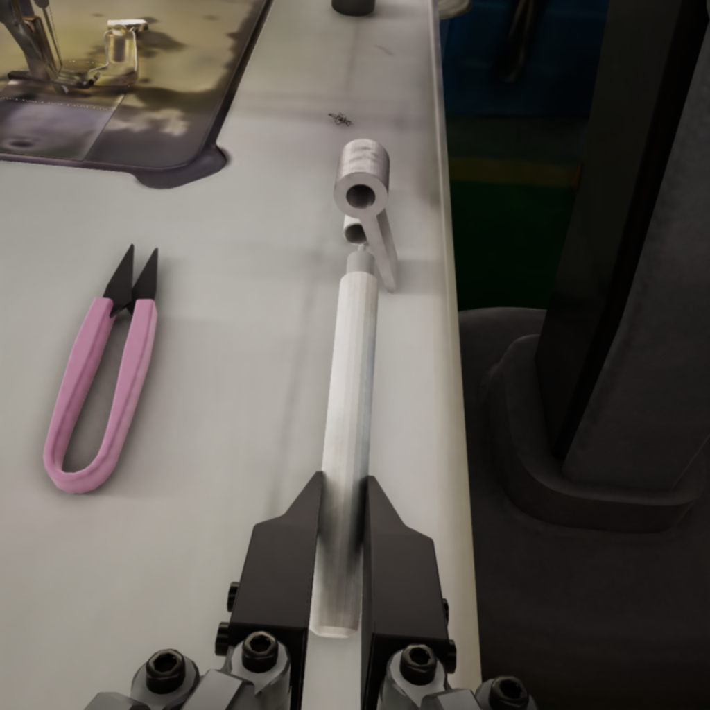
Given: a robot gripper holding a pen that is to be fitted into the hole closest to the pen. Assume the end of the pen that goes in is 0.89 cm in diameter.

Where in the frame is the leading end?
(362, 245)

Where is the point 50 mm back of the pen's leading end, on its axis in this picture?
(352, 378)

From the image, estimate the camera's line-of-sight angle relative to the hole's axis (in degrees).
35°

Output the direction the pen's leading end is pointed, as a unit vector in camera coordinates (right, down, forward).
[0.06, -0.85, 0.52]

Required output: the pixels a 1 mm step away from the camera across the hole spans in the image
2.4

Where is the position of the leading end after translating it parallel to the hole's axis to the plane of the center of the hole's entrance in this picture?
(365, 202)

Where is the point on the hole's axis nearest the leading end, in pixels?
(356, 239)

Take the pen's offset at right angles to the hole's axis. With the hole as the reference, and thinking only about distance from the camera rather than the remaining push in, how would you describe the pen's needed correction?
Closer to the camera

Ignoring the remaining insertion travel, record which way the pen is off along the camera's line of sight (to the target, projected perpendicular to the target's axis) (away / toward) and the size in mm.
Away, 2.0 mm

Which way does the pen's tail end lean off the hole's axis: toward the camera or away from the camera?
Away

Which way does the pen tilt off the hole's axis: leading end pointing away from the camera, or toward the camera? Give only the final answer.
Toward
